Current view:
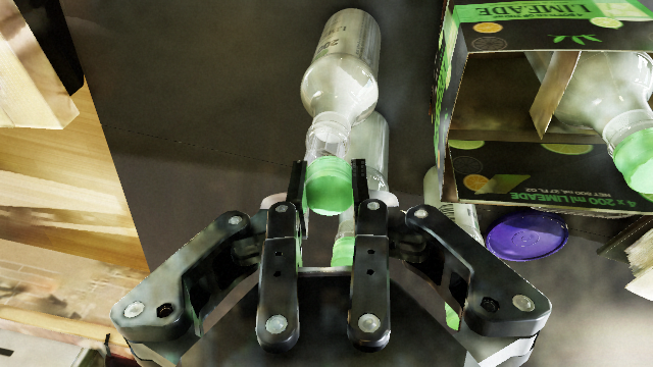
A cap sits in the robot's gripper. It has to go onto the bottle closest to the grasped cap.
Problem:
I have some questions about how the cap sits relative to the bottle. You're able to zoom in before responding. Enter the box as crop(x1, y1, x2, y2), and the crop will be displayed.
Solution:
crop(270, 120, 380, 230)
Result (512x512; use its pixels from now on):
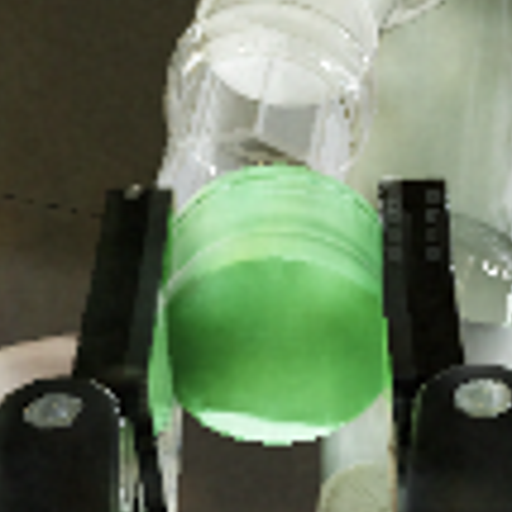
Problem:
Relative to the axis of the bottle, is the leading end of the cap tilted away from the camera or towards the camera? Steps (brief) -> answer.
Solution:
Leading end at (277, 258)
10 mm back along its center line: (276, 312)
If it were straight, that would be at (264, 320)
The difference has a component of 9.7 px towards the camera
At about 6.49 px/mm, that's 9.7 / 6.49 = 1.5 mm
Its back end leans asin(1.5 / 10) = 9° that way, so its leading end points away from the camera
Answer: away
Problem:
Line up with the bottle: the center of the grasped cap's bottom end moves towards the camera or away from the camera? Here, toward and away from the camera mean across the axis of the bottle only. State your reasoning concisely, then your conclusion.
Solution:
Leading end at (277, 258), bottle at (247, 197)
Gap along the axis ≈ 3.6 mm
Pushed straight on, it lands at (281, 236)
Its miss has a component of 31.0 px away from the camera
Scale that way ≈ 6.56 px/mm
Offset = 31.0 / 6.56 = 4.7 mm
Answer: towards
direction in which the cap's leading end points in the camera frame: [0.01, -0.60, 0.80]
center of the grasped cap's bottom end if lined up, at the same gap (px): (243, 219)
